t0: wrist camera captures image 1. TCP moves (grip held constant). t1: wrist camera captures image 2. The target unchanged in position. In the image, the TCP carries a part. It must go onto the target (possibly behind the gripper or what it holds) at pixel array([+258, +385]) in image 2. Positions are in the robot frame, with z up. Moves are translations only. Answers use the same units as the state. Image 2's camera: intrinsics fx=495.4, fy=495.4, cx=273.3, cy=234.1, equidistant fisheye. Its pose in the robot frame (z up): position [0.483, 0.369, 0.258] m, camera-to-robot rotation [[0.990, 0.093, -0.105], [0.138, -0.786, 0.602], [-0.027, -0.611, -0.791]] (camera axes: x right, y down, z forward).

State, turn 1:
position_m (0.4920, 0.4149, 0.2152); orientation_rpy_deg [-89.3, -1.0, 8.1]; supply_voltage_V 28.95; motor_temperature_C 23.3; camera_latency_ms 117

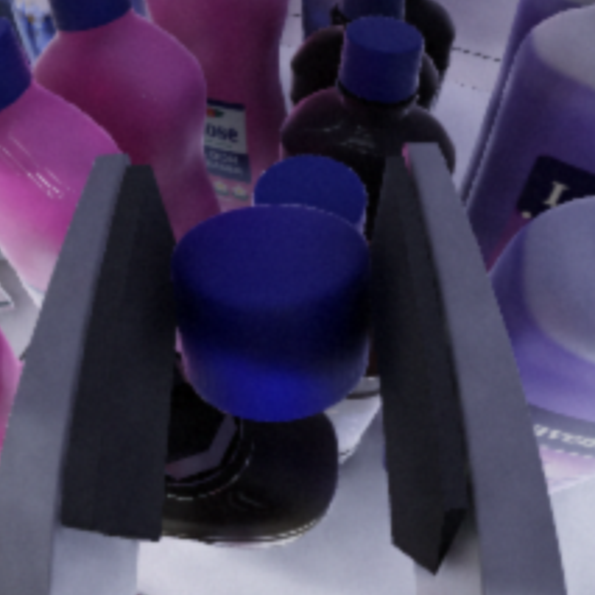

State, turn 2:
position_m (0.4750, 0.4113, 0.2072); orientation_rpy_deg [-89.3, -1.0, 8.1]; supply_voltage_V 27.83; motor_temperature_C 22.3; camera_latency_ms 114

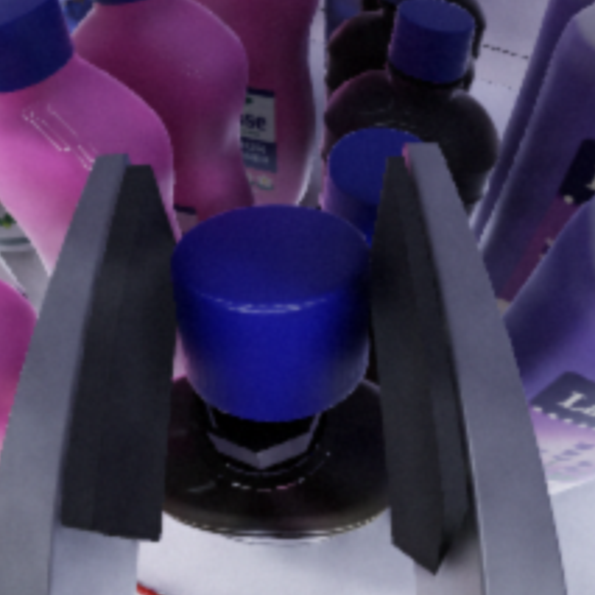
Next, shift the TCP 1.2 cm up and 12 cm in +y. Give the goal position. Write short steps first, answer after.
Now at (0.4750, 0.4113, 0.2072)
Move by (0.0000, 0.1200, 0.0120)
x: 0.4750 + 0.0000 = 0.4750
y: 0.4113 + 0.1200 = 0.5313
z: 0.2072 + 0.0120 = 0.2192
So: (0.4750, 0.5313, 0.2192)
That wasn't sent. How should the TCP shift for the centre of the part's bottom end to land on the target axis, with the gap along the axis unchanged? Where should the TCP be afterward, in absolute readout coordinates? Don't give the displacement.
(0.4723, 0.4085, 0.2072)
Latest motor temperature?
22.3 C
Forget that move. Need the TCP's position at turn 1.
(0.4920, 0.4149, 0.2152)
